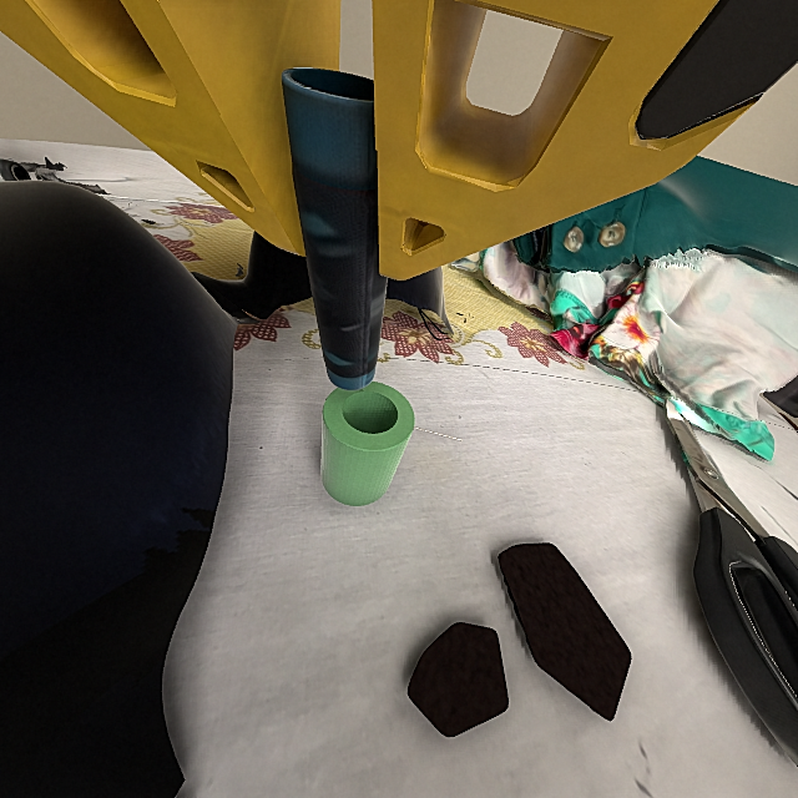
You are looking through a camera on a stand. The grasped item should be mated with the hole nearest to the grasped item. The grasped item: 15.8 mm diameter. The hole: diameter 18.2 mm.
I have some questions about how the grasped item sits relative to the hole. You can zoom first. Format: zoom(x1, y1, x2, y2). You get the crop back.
zoom(230, 120, 600, 490)
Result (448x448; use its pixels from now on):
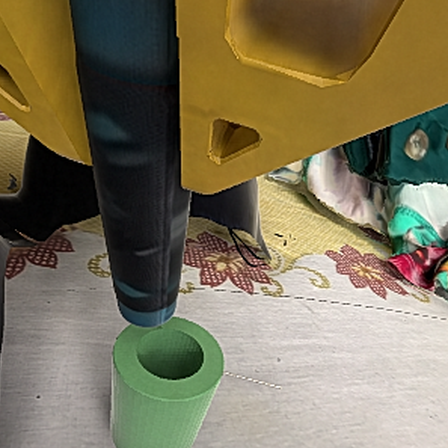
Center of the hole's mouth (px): (170, 352)
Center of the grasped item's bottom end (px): (147, 304)
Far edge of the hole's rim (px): (173, 329)
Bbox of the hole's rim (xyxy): [136, 328, 203, 380]
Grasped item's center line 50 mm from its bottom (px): (141, 55)
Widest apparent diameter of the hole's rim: 68 px
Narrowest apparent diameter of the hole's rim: 50 px
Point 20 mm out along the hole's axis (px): (184, 293)
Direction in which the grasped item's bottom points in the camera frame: [-0.14, 0.52, 0.84]
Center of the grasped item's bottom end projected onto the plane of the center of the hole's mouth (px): (144, 329)
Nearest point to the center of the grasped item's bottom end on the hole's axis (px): (176, 327)

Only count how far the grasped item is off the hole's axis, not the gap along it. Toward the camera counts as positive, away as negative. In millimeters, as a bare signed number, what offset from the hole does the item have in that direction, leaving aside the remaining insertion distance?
-6.8

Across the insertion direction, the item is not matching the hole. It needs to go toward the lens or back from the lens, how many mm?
Toward the lens, 6.8 mm.

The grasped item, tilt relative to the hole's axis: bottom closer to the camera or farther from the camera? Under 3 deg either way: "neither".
Farther

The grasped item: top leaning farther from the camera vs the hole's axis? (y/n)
No

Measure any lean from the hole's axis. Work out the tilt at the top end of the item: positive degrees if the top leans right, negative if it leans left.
-4°

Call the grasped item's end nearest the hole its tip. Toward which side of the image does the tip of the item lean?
Right

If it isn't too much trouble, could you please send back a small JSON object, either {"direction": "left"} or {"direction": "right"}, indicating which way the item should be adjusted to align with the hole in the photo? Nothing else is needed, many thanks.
{"direction": "right"}

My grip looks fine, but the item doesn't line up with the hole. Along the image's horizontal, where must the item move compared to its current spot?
To the right of it.
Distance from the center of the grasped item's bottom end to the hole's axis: 10.6 mm
